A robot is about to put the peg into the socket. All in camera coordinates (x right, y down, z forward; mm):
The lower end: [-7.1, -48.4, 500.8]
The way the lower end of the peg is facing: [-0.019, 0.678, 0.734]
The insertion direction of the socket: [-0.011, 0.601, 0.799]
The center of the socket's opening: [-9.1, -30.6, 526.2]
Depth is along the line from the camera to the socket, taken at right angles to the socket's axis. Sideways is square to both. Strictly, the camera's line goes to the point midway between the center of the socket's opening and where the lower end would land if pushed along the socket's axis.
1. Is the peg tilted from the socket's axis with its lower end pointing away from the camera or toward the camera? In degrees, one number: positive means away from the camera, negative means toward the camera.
-5.8
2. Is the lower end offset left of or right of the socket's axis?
right
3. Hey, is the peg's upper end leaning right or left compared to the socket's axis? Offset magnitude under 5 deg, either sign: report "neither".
neither
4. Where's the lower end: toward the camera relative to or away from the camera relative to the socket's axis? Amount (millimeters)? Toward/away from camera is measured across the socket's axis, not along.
toward, 1.1 mm
